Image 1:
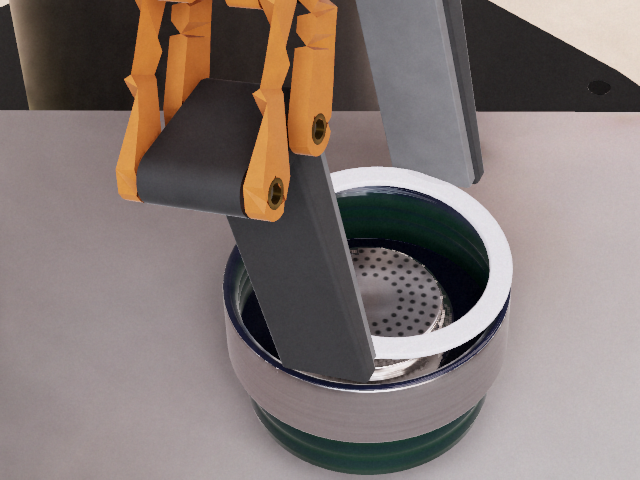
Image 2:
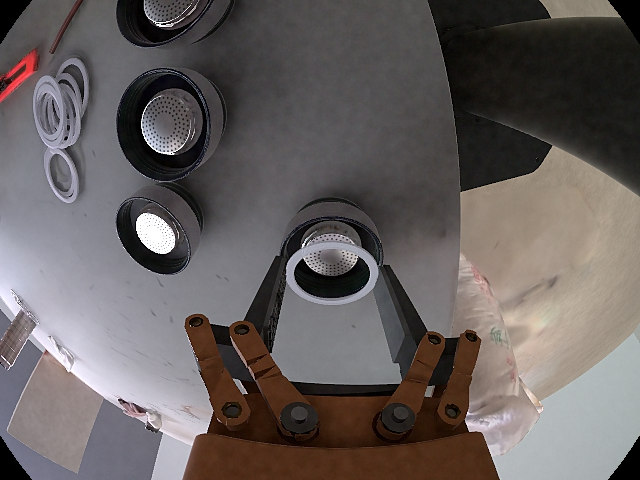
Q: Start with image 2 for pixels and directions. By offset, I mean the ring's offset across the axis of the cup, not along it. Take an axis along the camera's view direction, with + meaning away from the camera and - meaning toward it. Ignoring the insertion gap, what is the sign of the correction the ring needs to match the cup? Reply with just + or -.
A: -
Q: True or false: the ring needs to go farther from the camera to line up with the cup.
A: False
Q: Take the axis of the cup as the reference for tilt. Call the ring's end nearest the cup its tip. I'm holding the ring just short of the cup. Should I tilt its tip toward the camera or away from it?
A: Away from the camera.
